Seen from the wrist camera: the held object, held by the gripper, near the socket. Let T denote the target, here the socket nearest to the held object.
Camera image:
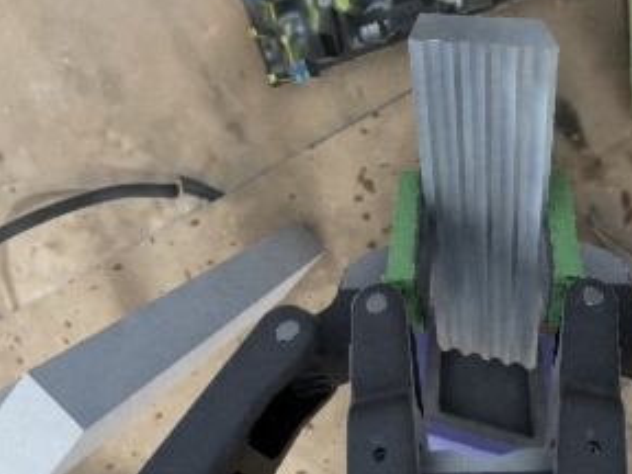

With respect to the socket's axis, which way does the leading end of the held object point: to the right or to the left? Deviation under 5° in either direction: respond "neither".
neither
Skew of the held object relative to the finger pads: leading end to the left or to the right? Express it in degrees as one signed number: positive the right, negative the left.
0
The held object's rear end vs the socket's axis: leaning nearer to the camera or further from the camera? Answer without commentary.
Further
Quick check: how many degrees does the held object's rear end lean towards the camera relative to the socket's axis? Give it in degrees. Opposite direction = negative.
-15
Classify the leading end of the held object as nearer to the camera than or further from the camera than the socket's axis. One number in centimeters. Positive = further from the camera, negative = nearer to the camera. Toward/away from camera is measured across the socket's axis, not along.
1.6
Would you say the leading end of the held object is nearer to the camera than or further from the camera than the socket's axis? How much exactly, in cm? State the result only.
1.6 cm further
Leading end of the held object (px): [484, 325]
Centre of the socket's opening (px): [483, 378]
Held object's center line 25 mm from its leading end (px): [483, 276]
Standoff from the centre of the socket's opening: 0.8 cm
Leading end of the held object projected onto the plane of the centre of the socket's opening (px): [483, 335]
